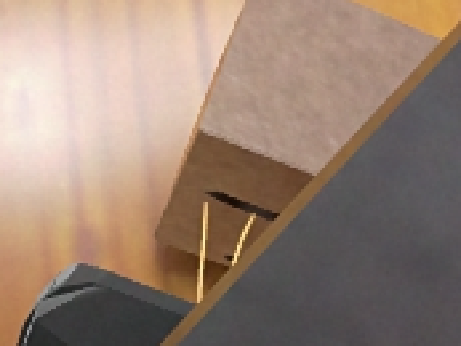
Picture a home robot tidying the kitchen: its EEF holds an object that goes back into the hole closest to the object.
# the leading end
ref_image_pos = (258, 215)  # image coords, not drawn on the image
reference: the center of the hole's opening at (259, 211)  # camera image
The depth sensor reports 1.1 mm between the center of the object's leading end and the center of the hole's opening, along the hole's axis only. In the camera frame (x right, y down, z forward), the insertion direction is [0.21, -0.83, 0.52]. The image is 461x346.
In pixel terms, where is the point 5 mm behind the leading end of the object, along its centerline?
(253, 235)

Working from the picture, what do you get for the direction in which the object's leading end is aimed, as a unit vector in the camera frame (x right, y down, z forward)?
[0.17, -0.78, 0.60]

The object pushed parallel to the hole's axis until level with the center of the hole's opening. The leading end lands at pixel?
(260, 210)

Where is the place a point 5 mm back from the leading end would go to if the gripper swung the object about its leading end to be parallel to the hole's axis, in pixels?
(252, 236)

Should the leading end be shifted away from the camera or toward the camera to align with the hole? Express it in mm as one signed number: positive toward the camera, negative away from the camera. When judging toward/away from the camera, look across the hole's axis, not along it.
0

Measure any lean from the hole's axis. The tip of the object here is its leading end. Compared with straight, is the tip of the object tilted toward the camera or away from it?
The tip is tilted 5.8° away from the camera.

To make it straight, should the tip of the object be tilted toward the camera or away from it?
The tip should be tilted 5.8° toward the camera.
